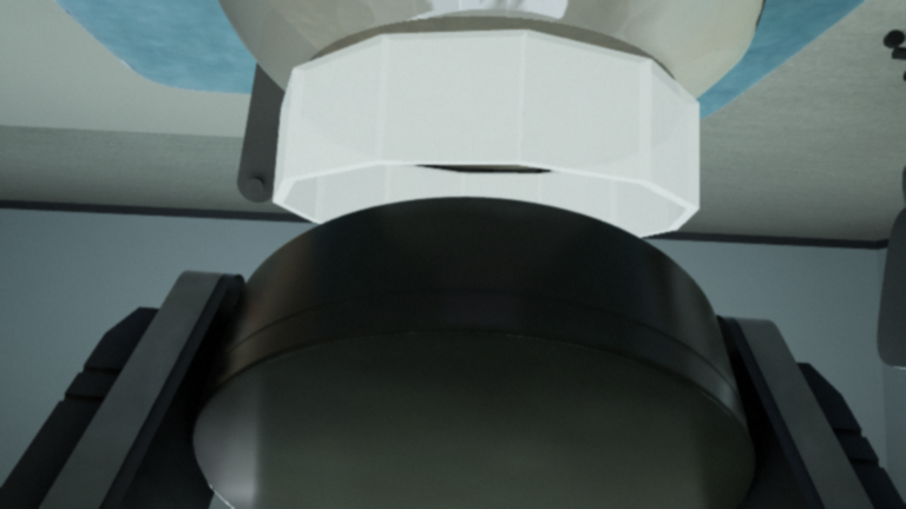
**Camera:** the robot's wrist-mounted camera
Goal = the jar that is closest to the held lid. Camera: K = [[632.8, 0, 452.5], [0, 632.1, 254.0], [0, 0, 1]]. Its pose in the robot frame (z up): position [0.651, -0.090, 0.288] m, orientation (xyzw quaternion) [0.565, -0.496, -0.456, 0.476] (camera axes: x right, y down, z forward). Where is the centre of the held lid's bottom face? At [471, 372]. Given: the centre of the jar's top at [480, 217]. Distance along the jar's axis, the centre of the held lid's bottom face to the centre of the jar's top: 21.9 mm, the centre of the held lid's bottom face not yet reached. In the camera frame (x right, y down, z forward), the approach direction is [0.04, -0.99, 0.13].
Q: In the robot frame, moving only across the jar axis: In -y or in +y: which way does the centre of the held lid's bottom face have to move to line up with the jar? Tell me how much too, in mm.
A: 0.5 mm -y
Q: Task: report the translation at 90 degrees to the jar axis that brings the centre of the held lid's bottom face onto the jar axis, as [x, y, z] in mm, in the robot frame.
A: [-0.4, -0.5, 0.0]
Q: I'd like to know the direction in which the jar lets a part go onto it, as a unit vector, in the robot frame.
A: [0.00, 0.00, -1.00]
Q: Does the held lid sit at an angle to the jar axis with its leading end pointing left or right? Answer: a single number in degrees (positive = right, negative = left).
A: 0
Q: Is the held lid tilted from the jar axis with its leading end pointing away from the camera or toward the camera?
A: away
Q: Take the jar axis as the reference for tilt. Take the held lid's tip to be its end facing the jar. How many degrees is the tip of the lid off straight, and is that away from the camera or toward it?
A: 36°, away from the camera
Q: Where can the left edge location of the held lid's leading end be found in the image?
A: [239, 362]
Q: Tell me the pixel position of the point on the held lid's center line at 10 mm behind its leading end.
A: [468, 438]
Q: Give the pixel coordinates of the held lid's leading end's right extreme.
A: [709, 382]
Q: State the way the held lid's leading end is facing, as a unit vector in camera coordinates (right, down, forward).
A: [0.05, -0.72, 0.69]
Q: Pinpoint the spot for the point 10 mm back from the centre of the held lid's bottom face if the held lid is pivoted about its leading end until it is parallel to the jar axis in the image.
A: [468, 446]
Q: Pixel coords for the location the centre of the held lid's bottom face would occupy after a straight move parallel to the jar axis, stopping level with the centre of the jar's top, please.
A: [477, 217]
